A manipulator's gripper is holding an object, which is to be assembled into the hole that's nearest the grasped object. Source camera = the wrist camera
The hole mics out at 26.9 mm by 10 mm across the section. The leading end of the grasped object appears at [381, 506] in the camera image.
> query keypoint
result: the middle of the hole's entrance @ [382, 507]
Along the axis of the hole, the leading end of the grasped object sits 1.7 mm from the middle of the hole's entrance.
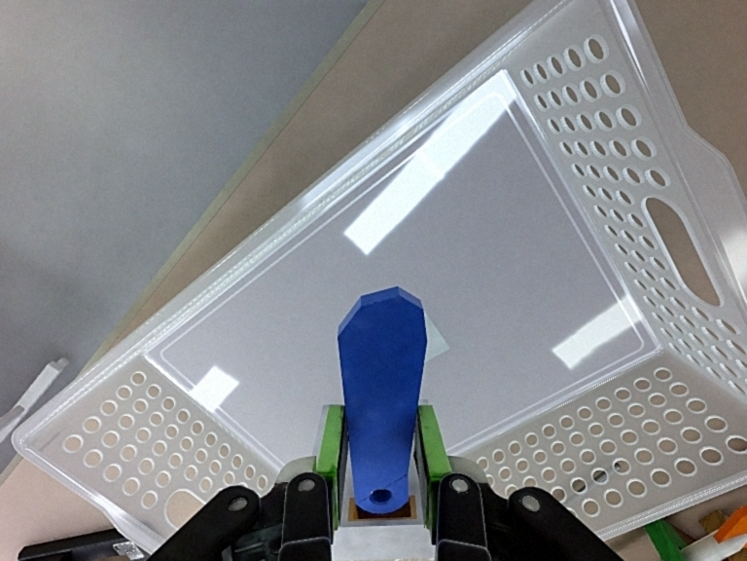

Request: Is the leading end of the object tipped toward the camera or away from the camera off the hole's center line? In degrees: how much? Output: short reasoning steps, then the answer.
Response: Leading end at [381, 506]
50 mm back along its center line: [381, 428]
If it were straight, that would be at [371, 423]
The difference has a component of 5.2 px toward the camera
At about 1.78 px/mm, that's 5.2 / 1.78 = 2.9 mm
Its tail end leans asin(2.9 / 50) = 3° that way, so its leading end points away from the camera
Answer: Away, 3°

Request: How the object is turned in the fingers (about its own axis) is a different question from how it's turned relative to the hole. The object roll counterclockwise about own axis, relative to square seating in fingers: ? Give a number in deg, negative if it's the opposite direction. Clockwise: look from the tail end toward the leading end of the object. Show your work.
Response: Across its leading end, its midline runs from [369, 506] to [392, 505]
Square in the fingers, that would run from [369, 506] to [393, 506]
So it's rolled about 2° counterclockwise
Answer: 2

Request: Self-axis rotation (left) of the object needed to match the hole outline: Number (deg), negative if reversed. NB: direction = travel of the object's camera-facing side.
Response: 3

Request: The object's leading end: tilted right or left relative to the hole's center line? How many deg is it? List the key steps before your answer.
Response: Leading end at [381, 506]
50 mm back along its center line: [381, 428]
If it were straight, that would be at [371, 423]
The difference has a component of 9.5 px right
At about 2.41 px/mm, that's 9.5 / 2.41 = 3.9 mm
Its tail end leans asin(3.9 / 50) = 4° that way, so its leading end points left
Answer: Left, 4°

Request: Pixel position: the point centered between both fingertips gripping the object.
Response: [380, 424]

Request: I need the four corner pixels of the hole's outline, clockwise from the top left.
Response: [354, 499], [409, 497], [411, 517], [353, 519]

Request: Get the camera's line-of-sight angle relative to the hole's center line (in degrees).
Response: 36°

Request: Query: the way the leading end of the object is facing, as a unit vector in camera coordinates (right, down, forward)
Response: [0.01, 0.90, 0.43]

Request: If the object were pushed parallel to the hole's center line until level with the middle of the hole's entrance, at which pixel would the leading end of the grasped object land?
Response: [381, 508]
